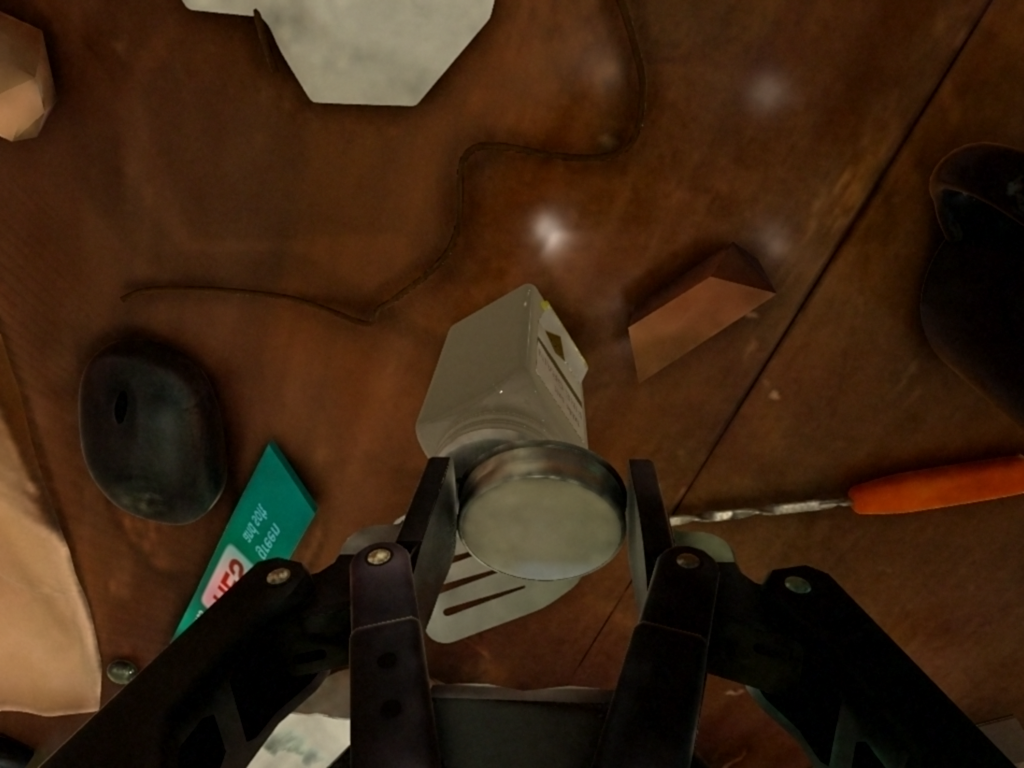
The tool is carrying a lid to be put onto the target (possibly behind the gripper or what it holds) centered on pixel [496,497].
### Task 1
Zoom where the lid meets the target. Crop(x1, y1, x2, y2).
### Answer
crop(360, 300, 750, 690)
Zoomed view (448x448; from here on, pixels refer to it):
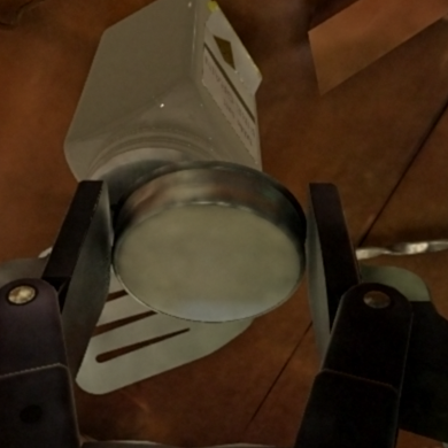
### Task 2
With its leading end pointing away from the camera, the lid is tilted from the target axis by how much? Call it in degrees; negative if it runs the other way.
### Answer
-10.2
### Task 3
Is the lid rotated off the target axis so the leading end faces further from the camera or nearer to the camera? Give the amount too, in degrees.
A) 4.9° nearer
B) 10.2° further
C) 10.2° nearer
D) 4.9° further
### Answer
C
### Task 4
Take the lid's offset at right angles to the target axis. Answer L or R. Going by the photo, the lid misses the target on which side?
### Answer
R
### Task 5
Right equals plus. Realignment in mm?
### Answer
-12.5 mm
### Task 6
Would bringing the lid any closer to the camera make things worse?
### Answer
Yes
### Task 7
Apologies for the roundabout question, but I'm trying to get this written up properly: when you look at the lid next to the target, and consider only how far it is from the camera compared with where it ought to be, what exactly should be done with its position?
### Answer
Move it farther from the camera
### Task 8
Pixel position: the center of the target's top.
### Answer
(156, 226)
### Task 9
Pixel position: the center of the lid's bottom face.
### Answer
(209, 228)
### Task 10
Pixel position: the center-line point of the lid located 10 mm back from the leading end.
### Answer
(207, 263)
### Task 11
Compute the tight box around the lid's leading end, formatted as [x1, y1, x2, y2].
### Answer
[113, 158, 306, 288]
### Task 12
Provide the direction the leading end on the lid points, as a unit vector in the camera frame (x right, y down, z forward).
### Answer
[0.06, -0.63, 0.78]
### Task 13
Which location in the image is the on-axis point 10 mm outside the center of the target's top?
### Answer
(152, 254)
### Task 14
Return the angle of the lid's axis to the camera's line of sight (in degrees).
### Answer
48.9
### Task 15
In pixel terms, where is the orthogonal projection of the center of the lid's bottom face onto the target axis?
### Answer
(153, 244)
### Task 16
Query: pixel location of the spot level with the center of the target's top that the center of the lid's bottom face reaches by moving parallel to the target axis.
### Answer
(209, 210)
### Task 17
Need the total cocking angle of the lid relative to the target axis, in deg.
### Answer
10.2
